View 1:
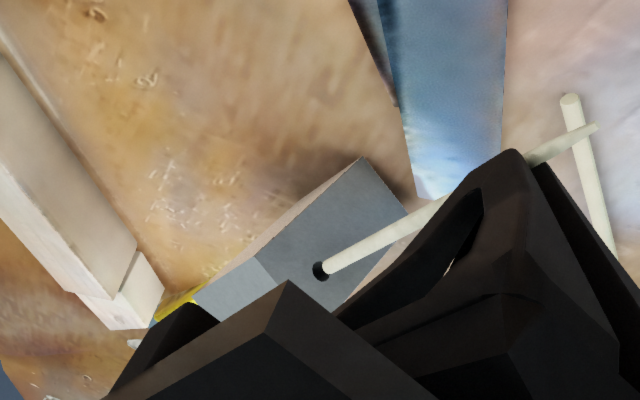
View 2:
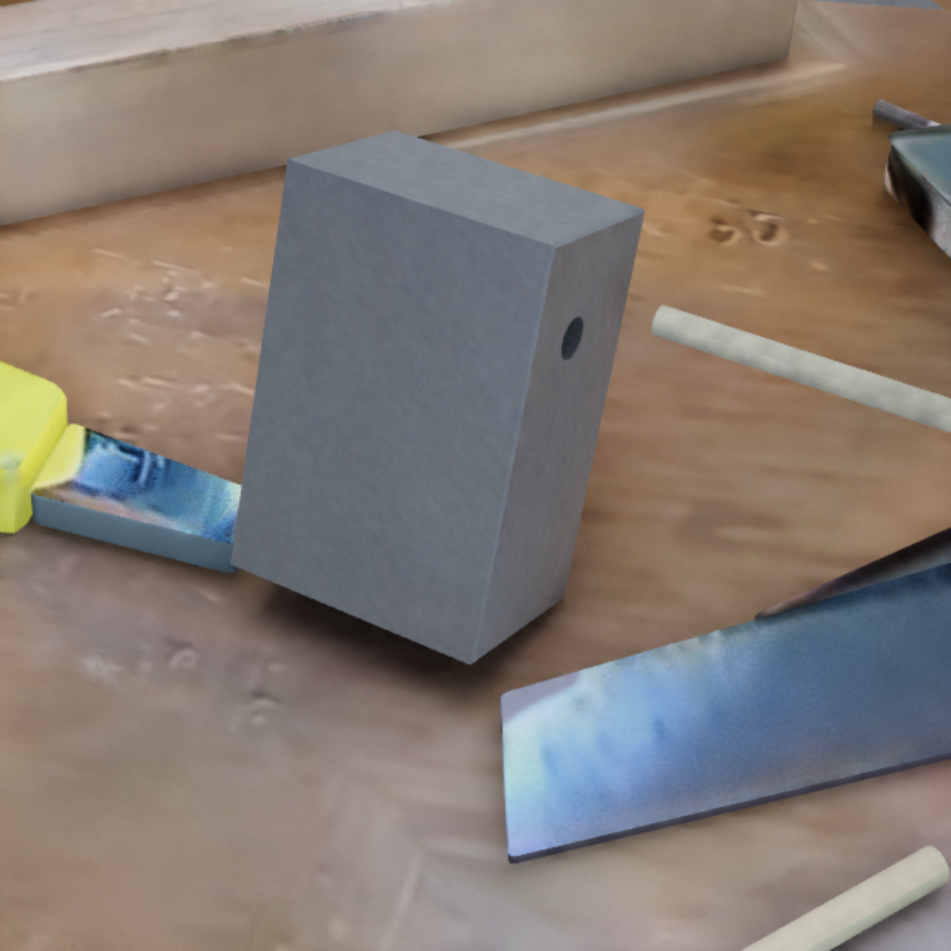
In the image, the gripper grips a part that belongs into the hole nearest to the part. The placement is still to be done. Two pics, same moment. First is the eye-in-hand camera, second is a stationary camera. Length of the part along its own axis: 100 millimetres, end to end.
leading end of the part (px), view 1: (328, 267)
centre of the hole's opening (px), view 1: (321, 271)
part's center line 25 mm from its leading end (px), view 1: (376, 241)
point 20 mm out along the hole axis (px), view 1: (355, 252)
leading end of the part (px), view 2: (658, 319)
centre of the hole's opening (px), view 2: (572, 338)
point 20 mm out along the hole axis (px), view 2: (686, 377)
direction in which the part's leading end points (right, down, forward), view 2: [-0.86, -0.32, 0.39]
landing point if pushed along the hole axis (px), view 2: (585, 295)
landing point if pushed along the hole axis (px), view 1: (306, 278)
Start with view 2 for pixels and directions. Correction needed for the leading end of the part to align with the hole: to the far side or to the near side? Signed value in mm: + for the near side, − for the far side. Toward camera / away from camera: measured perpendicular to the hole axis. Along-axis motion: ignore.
-1
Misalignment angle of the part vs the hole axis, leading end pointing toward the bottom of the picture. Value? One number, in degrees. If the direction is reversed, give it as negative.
0
